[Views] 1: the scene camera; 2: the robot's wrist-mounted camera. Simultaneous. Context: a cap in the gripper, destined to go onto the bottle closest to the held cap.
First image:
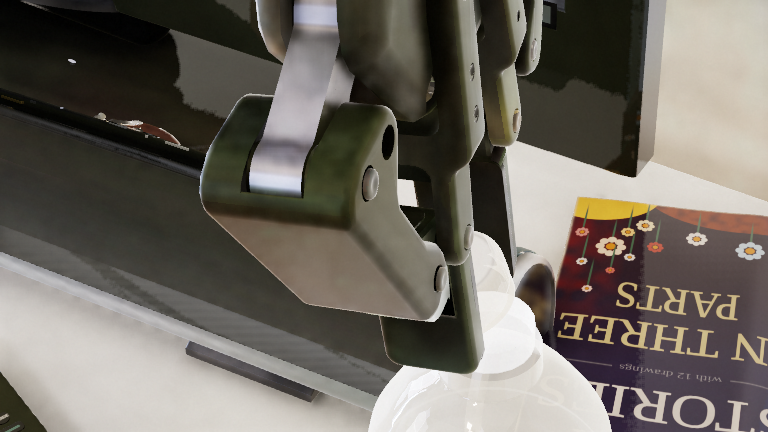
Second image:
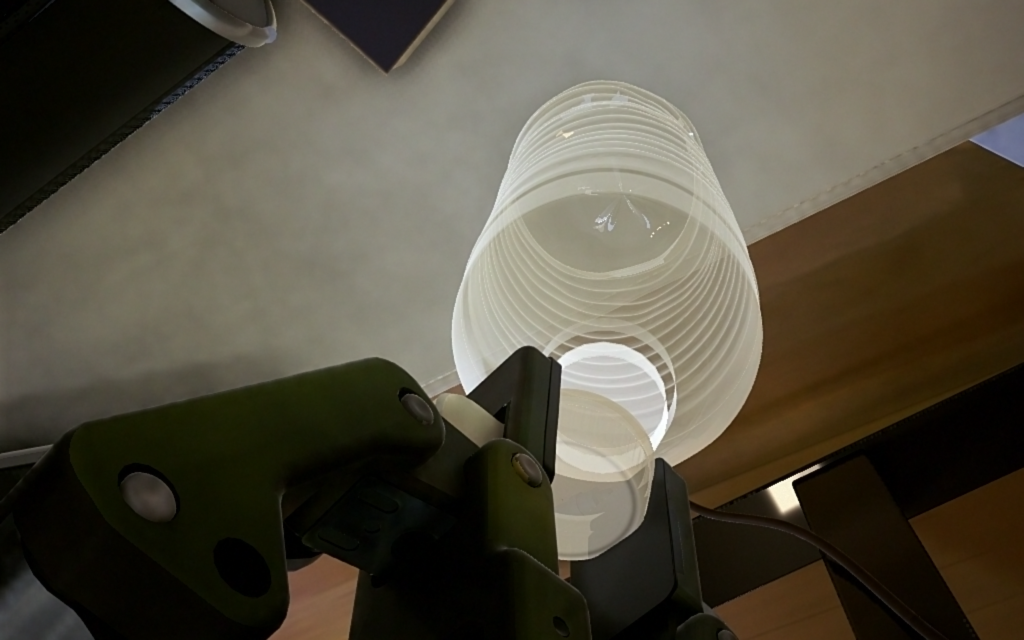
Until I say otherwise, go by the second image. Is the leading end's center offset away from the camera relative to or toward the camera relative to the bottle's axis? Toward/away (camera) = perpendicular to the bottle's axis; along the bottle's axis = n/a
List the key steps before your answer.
The second image: leading end at (571, 456), bottle at (602, 415)
The first image: leading end at (457, 301), bottle at (488, 321)
Let g be the gap along the axis, d the offset away from the second image's camera, and s the offset to the right in the second image
s ≈ -4.9 mm
In the second image it looks 7.1 mm out along the axis: 0.4 g + 0.92 d + 0.03 s = 7.1
In the first image it looks 4.8 mm out along the axis: 0.73 g - 0.3 d - 0.61 s = 4.8
Solving: g = 4.9 mm, d = 5.8 mm
Answer: away
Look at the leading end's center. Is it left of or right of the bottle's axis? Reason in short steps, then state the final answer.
Leading end at (571, 456), bottle at (602, 415)
Gap along the axis ≈ 4.8 mm
Pushed straight on, it lands at (572, 444)
Its miss has a component of 28.9 px left
Scale that way ≈ 5.89 px/mm
Offset = 28.9 / 5.89 = 4.9 mm
Answer: left
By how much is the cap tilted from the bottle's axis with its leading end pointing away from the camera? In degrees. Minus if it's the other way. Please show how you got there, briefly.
Leading end at (571, 456)
10 mm back along its center line: (563, 494)
If it were straight, that would be at (569, 483)
The difference has a component of 11.8 px away from the camera
At about 5.63 px/mm, that's 11.8 / 5.63 = 2.1 mm
Its back end leans asin(2.1 / 10) = 12° that way, so its leading end points toward the camera
Answer: -12
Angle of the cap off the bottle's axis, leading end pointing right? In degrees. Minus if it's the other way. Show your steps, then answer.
Leading end at (571, 456)
10 mm back along its center line: (563, 494)
If it were straight, that would be at (569, 483)
The difference has a component of 5.1 px left
At about 6.27 px/mm, that's 5.1 / 6.27 = 0.8 mm
Its back end leans asin(0.8 / 10) = 5° that way, so its leading end points right
Answer: 5
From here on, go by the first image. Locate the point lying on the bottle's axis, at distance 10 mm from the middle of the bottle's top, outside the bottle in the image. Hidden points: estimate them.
(488, 289)
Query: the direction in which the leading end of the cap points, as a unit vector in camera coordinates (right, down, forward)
[0.28, 0.75, 0.60]
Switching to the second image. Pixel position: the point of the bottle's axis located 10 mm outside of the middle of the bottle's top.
(602, 440)
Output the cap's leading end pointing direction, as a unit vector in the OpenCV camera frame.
[0.17, -0.51, 0.85]
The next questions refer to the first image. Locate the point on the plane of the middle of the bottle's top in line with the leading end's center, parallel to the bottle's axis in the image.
(457, 316)
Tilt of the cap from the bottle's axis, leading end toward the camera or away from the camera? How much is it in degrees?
1° away
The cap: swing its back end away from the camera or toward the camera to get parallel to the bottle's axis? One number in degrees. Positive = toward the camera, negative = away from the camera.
-1
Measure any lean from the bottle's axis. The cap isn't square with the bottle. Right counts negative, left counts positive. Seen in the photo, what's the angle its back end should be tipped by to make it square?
-13°
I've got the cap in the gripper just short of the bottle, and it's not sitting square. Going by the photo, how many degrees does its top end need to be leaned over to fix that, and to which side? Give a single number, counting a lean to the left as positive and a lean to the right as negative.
-13°
